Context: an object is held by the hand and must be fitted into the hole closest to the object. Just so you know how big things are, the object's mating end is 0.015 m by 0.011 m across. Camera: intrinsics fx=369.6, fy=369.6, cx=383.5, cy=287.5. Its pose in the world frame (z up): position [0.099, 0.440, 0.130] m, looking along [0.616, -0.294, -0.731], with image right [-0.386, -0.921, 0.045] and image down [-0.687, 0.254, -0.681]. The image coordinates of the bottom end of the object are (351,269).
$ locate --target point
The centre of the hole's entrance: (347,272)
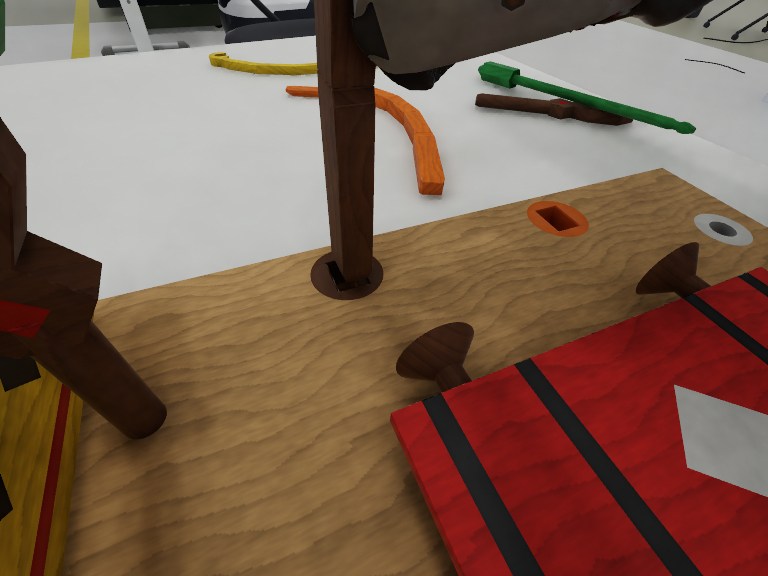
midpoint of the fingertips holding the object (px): (334,30)
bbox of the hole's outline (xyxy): [326, 256, 369, 291]
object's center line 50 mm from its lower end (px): (347,139)
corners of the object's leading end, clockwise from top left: (334,261), (357,256), (369,278), (345,284)
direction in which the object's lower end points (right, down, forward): [-0.04, 0.70, 0.71]
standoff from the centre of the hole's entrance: 2.3 mm
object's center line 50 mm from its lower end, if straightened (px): (348,142)
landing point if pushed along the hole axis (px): (351,274)
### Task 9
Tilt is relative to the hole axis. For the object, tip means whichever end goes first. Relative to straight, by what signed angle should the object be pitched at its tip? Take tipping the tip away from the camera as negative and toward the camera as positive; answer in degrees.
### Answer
-1.8°
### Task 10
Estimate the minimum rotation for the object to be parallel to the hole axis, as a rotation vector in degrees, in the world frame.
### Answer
[0, -2, 0]
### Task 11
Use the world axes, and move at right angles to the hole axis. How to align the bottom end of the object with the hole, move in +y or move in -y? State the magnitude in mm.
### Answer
+y, 1.5 mm
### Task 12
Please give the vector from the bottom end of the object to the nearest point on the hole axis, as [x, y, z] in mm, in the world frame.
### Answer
[1.2, 1.5, 0.0]
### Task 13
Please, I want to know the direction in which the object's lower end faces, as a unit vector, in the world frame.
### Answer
[-0.03, 0.00, -1.00]
